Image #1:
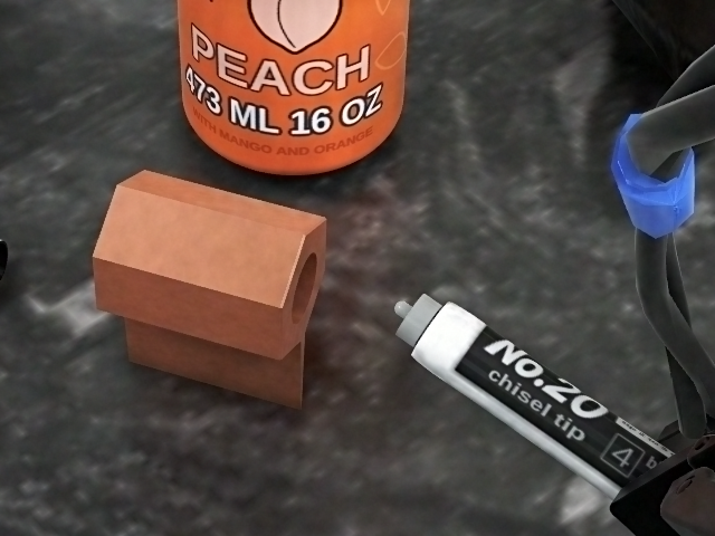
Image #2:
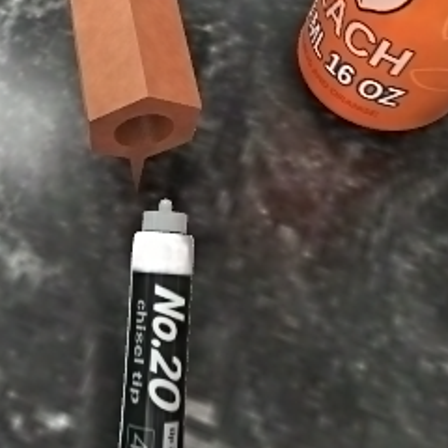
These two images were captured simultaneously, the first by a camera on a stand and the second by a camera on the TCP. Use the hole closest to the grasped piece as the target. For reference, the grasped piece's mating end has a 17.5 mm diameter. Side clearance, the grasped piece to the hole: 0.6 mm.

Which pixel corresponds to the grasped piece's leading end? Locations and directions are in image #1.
(395, 304)
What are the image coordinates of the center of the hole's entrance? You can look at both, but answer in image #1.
(304, 288)
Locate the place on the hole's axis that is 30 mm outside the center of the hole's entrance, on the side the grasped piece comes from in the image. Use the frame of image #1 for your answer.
(419, 319)
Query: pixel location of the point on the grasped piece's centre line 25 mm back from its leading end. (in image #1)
(479, 362)
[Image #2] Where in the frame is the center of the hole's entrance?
(143, 131)
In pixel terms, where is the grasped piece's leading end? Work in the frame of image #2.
(166, 198)
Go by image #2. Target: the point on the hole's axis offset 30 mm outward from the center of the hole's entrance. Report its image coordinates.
(161, 222)
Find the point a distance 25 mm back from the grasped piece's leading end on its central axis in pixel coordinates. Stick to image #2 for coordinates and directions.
(160, 286)
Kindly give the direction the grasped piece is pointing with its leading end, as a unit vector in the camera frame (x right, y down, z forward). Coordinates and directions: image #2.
[0.07, -0.99, 0.10]
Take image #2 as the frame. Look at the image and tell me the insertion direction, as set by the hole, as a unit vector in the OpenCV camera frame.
[-0.15, -0.92, 0.37]
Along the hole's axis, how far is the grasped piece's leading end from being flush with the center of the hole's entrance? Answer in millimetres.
23.0 mm
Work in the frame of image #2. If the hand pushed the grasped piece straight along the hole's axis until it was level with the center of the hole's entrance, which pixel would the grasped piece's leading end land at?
(152, 129)
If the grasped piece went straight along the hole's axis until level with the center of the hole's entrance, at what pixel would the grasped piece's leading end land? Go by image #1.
(308, 280)
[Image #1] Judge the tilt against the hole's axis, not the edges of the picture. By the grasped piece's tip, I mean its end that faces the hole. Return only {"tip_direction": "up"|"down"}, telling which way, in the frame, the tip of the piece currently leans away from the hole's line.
{"tip_direction": "up"}
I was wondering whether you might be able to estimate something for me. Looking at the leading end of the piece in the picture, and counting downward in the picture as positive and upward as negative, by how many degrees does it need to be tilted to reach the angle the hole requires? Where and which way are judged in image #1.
+20°
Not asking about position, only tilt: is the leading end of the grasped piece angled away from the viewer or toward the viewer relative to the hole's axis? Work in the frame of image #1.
Toward
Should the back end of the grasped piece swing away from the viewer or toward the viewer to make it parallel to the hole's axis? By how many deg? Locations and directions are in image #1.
Toward, 5 degrees
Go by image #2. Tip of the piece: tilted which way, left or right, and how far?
14° to the right
